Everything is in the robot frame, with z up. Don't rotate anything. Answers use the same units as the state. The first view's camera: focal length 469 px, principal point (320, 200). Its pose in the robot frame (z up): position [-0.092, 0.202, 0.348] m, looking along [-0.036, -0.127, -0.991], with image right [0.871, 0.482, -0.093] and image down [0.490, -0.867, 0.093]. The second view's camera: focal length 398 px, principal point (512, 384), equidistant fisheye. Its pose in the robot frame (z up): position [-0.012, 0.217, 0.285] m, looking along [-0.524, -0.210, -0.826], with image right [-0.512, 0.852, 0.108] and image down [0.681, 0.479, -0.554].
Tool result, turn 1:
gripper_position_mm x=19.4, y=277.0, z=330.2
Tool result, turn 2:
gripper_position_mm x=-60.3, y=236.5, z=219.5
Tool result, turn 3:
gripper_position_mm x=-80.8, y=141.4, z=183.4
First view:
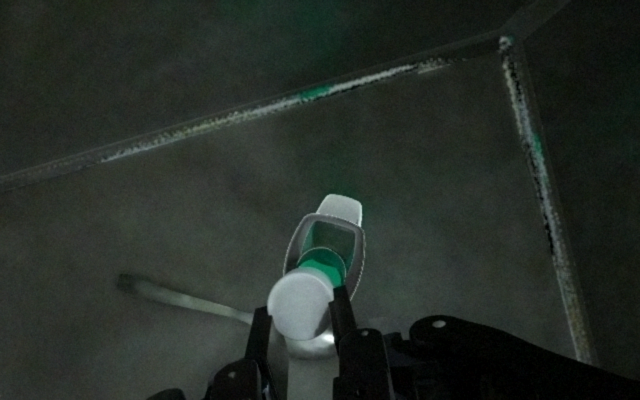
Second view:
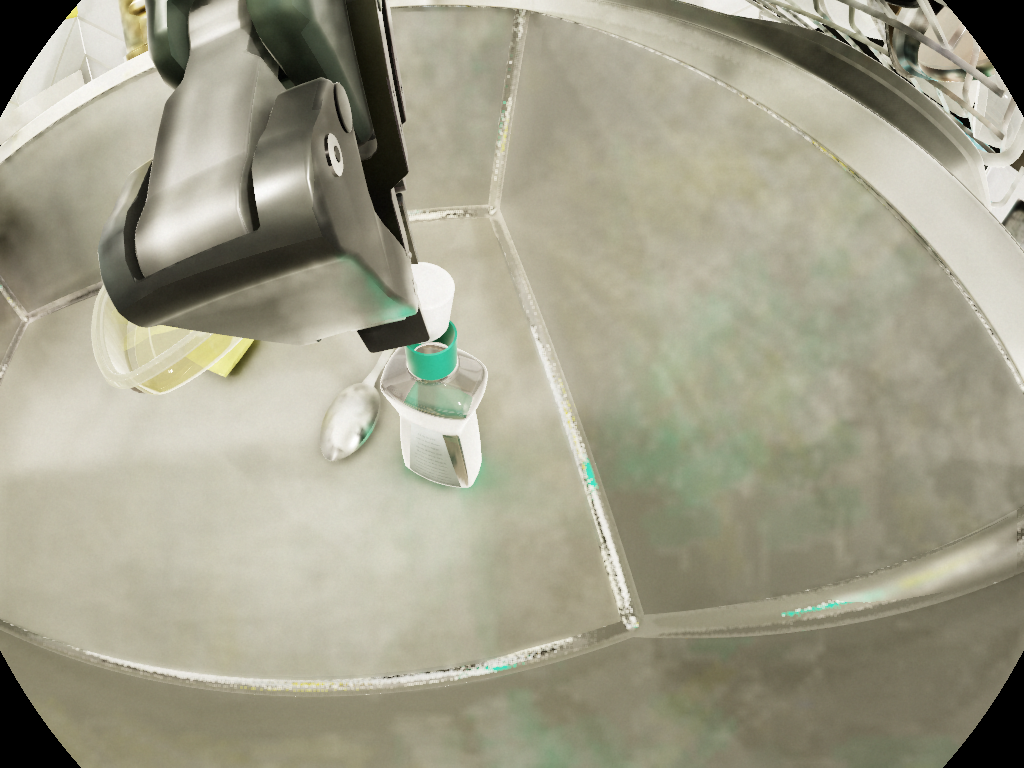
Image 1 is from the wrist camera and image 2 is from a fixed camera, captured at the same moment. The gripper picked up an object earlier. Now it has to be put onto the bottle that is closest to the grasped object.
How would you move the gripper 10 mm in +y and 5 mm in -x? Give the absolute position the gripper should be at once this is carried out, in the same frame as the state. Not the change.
x=-85.8, y=151.4, z=183.4
